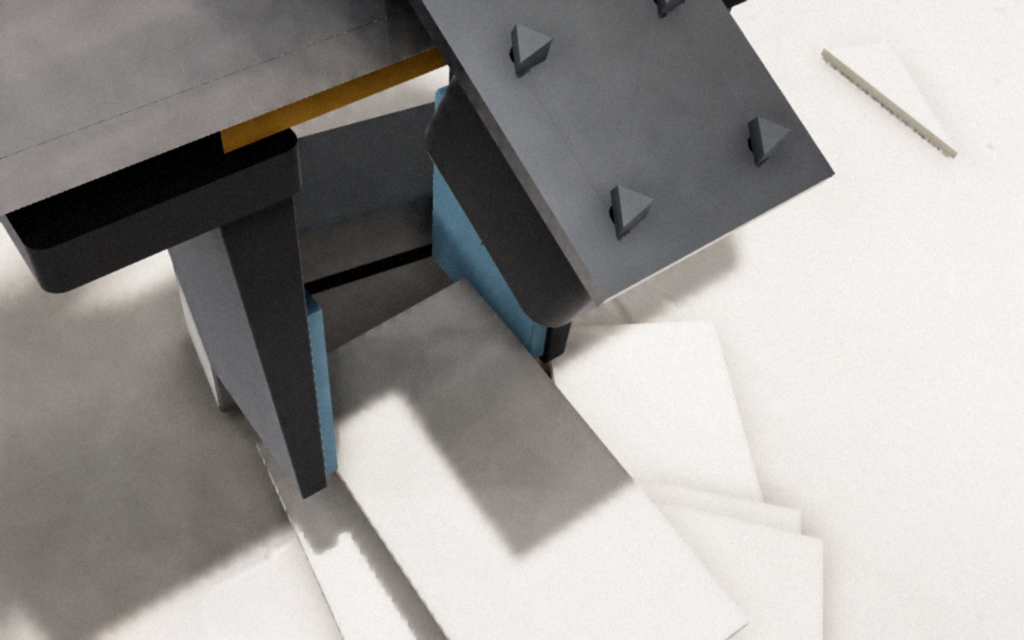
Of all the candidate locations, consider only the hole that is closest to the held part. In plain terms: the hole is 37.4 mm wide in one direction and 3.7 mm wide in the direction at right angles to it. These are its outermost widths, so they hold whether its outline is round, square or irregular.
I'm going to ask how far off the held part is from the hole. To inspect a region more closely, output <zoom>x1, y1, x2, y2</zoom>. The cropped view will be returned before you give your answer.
<zoom>100, 60, 680, 640</zoom>
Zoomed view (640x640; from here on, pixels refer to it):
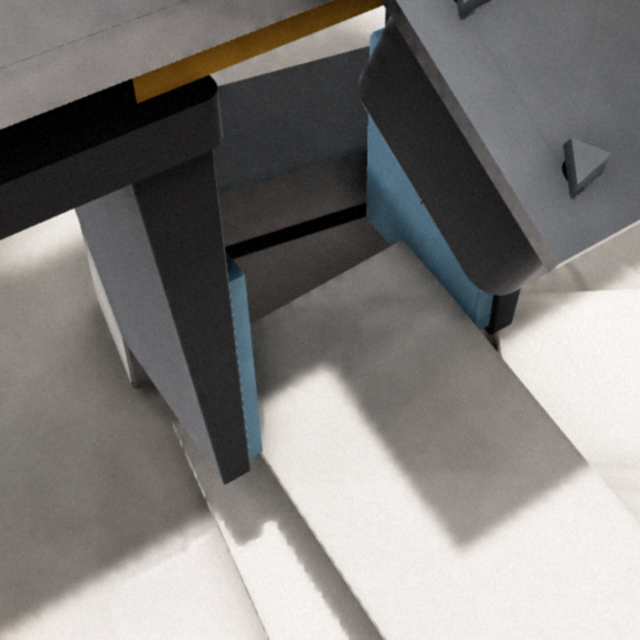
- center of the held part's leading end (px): [304, 298]
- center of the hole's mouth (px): [281, 236]
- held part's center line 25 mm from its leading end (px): [396, 422]
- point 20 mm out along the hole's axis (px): [331, 332]
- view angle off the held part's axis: 60°
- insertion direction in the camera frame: [-0.45, -0.75, 0.48]
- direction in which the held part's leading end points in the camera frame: [-0.57, -0.69, 0.44]
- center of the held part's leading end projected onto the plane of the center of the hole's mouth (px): [266, 223]
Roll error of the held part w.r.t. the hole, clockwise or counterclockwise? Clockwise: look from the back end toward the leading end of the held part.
counterclockwise
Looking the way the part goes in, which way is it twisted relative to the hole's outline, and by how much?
Counterclockwise, 6°
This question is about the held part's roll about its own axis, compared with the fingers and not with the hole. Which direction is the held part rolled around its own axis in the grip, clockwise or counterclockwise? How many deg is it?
6° counterclockwise
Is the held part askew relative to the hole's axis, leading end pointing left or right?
left
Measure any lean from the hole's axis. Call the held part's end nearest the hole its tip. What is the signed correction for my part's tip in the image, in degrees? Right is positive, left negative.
8°
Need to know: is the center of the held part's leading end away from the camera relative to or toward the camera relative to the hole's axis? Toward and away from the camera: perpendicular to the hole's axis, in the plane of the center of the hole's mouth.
toward
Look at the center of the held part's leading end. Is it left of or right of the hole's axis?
left
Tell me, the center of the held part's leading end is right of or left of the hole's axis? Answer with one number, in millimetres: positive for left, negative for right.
1.3
